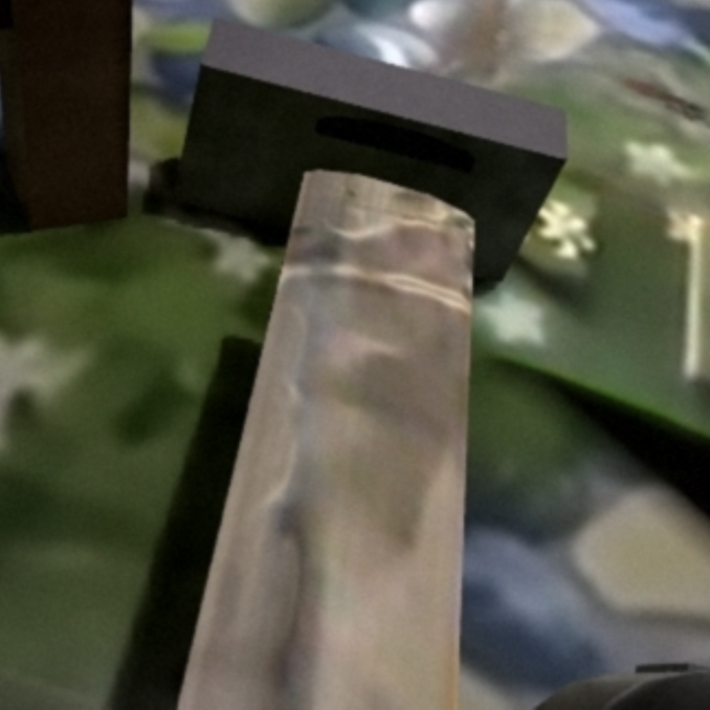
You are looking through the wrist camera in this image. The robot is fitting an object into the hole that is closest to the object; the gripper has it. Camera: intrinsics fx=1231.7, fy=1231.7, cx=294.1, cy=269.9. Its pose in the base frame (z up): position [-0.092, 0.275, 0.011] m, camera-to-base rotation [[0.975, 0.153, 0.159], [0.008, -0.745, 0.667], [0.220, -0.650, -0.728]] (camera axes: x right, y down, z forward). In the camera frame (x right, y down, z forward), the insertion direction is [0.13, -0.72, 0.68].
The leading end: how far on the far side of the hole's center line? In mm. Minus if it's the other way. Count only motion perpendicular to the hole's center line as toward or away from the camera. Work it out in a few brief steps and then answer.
Leading end at [389, 197], hole at [397, 140]
Gap along the axis ≈ 38.4 mm
Pushed straight in, it lands at [399, 105]
Its miss has a component of 35.0 px to the near side
Scale that way ≈ 2.7 px/mm
Offset = 35.0 / 2.7 = 13.0 mm
So: -13.0

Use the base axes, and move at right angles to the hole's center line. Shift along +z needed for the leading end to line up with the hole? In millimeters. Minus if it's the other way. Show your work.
Move right ≈ 0.4 mm, along [0.97, -0.12, 0.20]
Move to the far side ≈ 13.0 mm, along [0.20, -0.02, -0.98]
z: 0.4 × 0.2 + 13.0 × -0.98 = -12.7 mm
So: -12.7

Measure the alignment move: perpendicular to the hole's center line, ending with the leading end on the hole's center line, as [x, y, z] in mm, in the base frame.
[3.0, -0.4, -12.6]

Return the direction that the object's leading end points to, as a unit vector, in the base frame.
[0.17, 0.97, -0.18]

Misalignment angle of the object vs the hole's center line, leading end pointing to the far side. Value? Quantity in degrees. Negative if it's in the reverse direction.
11

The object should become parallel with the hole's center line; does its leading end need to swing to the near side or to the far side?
Near side
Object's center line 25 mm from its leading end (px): [382, 251]
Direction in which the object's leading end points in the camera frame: [0.13, -0.58, 0.81]
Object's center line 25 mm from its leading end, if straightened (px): [382, 266]
